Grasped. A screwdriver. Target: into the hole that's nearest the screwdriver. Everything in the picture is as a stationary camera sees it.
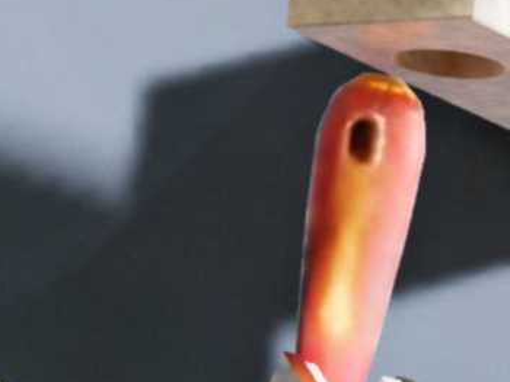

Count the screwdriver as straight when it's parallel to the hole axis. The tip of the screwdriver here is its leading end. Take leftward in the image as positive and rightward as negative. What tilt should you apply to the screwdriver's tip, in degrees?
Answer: 3°

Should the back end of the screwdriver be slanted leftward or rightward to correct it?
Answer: It should be slanted rightward.

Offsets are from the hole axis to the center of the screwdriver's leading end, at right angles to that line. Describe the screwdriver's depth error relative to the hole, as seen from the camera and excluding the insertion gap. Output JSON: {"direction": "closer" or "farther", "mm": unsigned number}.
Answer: {"direction": "closer", "mm": 4.9}

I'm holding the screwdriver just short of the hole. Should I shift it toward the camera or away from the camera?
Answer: I should shift it away from the camera.

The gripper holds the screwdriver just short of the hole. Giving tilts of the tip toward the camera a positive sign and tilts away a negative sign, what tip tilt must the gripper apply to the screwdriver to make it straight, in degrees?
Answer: -5°

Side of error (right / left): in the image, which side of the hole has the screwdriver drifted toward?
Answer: Left

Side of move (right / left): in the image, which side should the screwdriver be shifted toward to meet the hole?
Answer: Right
